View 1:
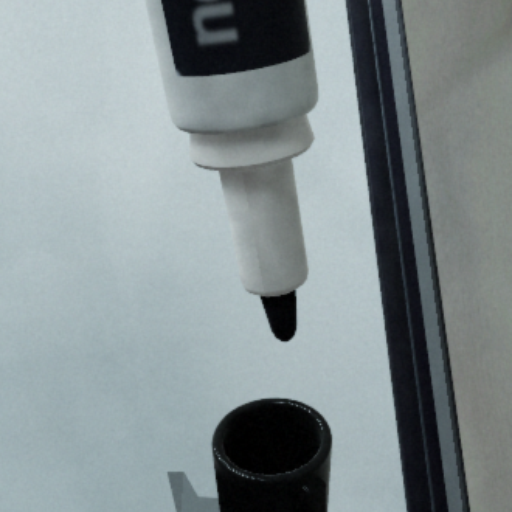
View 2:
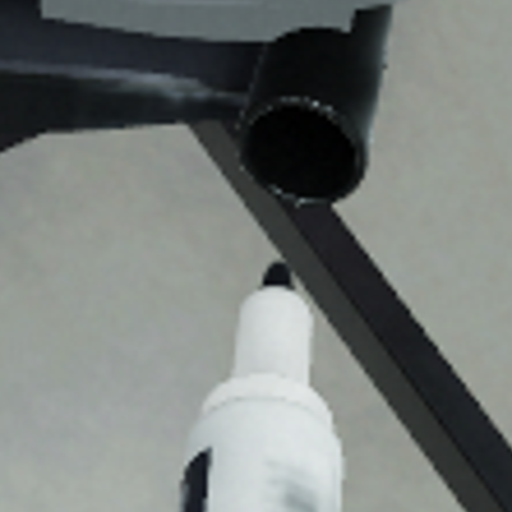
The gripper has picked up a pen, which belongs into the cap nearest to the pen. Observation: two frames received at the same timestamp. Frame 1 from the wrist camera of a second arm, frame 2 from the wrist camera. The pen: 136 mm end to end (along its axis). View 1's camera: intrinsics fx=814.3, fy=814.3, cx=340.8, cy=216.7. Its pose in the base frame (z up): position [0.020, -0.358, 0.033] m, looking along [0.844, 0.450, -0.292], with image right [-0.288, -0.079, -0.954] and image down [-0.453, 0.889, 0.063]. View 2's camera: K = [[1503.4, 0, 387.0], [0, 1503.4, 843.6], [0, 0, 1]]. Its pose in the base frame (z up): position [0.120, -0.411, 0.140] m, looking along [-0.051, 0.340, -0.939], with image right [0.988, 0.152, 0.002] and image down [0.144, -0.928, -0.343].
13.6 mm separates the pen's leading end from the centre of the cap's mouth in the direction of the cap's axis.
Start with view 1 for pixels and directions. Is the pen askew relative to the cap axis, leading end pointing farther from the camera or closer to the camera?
Closer

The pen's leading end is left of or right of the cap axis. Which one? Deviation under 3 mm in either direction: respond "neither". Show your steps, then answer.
Leading end at [286, 340], cap at [272, 436]
Gap along the axis ≈ 13.6 mm
Pushed straight in, it lands at [287, 432]
Its miss has a component of 15.1 px right
Scale that way ≈ 8.4 px/mm
Offset = 15.1 / 8.4 = 1.8 mm
=> neither

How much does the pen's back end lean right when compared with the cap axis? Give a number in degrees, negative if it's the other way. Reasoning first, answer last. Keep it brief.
Leading end at [286, 340]
30 mm back along its center line: [240, 77]
If it were straight, that would be at [283, 82]
The difference has a component of 43.9 px left
At about 10.41 px/mm, that's 43.9 / 10.41 = 4.2 mm
Its back end leans asin(4.2 / 30) = 8° that way, so its leading end points right
=> -8

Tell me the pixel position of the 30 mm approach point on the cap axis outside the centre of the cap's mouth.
[267, 212]

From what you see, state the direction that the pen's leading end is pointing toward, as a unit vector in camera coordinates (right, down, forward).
[0.12, 0.92, 0.38]

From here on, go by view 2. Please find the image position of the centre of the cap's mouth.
[300, 155]

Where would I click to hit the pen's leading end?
[279, 264]

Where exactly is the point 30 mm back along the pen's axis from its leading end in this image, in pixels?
[262, 479]

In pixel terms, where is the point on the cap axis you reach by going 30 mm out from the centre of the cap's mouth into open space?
[247, 375]

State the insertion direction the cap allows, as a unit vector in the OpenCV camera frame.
[0.15, -0.91, 0.39]

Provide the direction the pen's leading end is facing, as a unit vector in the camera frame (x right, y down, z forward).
[0.02, -0.87, 0.50]

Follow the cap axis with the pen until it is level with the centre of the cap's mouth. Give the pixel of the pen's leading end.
[302, 169]

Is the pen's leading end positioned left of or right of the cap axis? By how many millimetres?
Right, 0.5 mm

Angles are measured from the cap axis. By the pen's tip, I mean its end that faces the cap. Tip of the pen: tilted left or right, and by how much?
Left by 6°

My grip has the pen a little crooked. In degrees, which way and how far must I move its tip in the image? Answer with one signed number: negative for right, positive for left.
-6°
